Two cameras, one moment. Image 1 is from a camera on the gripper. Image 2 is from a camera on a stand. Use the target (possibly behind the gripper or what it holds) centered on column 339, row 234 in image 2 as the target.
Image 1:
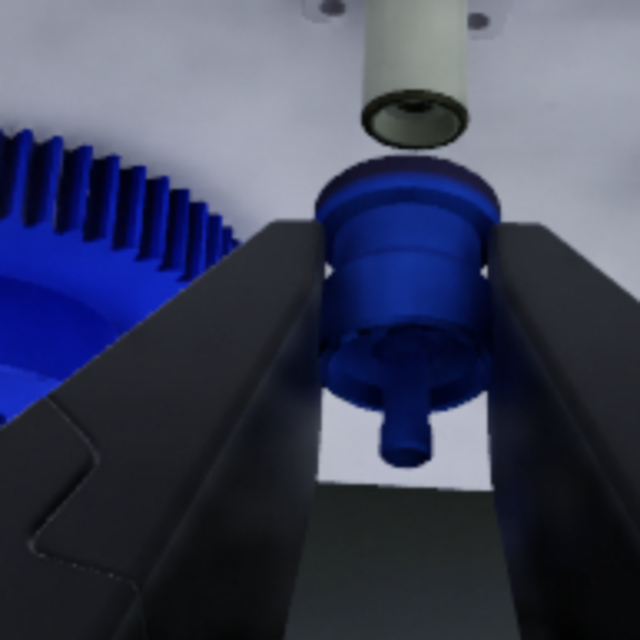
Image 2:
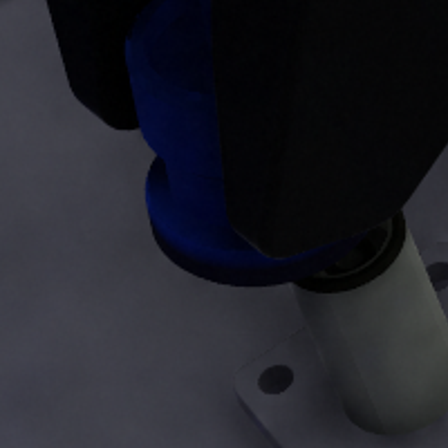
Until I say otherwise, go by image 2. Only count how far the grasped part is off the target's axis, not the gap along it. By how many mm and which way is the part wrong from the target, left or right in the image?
4 mm left

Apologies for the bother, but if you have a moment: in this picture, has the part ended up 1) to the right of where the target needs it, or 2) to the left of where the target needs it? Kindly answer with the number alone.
2

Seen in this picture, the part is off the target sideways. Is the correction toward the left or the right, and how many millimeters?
Toward the right, 4 mm

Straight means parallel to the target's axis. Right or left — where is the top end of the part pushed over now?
It is pushed over to the right.

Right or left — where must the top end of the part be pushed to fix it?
It must be pushed to the left.

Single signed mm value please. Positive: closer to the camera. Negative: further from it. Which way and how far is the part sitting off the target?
1

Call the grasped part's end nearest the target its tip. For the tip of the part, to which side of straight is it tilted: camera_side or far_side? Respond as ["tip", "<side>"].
["tip", "camera_side"]

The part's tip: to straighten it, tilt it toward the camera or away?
Away, by 3.8°.

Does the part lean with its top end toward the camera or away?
away
